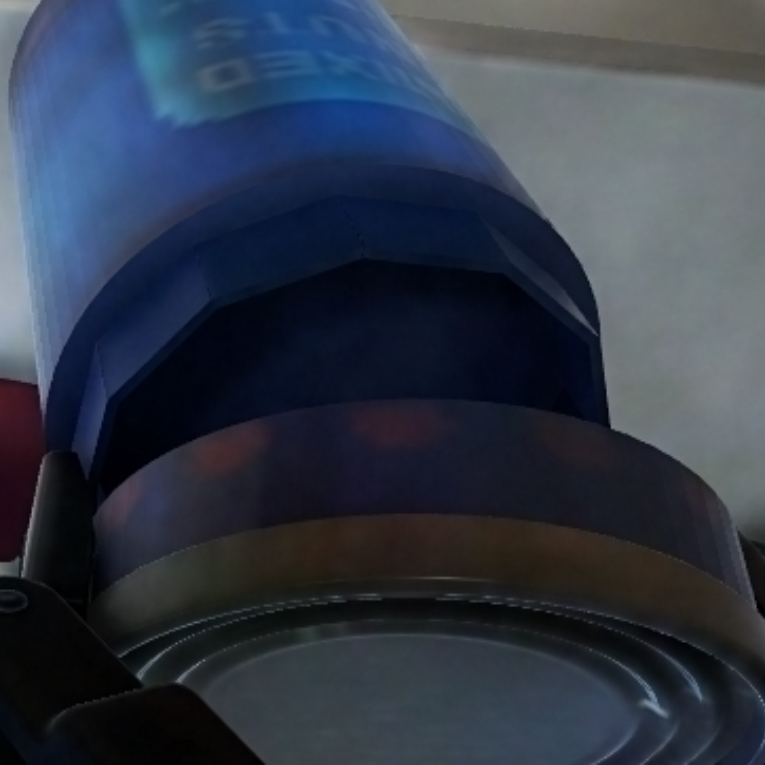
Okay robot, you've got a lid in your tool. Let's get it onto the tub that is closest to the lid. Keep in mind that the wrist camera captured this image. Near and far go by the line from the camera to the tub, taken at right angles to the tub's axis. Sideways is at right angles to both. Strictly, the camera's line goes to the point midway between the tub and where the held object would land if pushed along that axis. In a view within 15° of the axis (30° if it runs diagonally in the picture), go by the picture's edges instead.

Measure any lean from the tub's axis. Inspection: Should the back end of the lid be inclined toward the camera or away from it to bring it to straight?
The back end should be inclined 9° toward the camera.

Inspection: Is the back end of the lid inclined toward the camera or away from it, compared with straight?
The back end is inclined 9° away from the camera.

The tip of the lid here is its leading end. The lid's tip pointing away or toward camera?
toward

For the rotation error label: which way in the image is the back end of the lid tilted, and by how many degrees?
Left, 16°

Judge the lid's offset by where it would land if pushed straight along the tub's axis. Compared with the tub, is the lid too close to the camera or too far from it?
Too far
